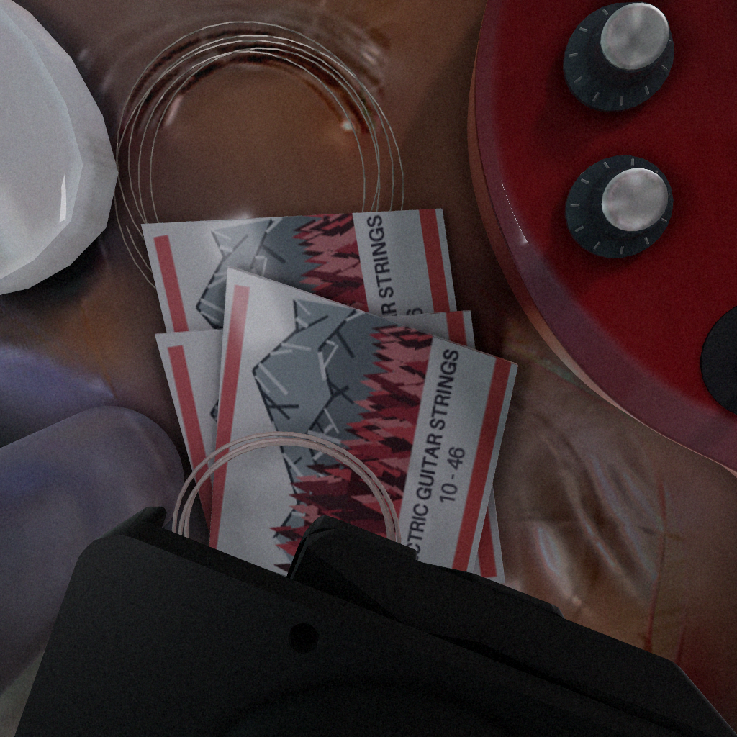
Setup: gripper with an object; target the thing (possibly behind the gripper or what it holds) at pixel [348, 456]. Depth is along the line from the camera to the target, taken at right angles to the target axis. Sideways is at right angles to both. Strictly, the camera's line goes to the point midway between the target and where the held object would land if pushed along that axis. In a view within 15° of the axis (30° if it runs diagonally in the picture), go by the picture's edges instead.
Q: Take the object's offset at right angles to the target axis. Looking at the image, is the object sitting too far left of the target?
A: Yes
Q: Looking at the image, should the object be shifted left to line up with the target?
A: No
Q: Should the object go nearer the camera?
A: Yes
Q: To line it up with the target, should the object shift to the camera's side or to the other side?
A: the camera's side
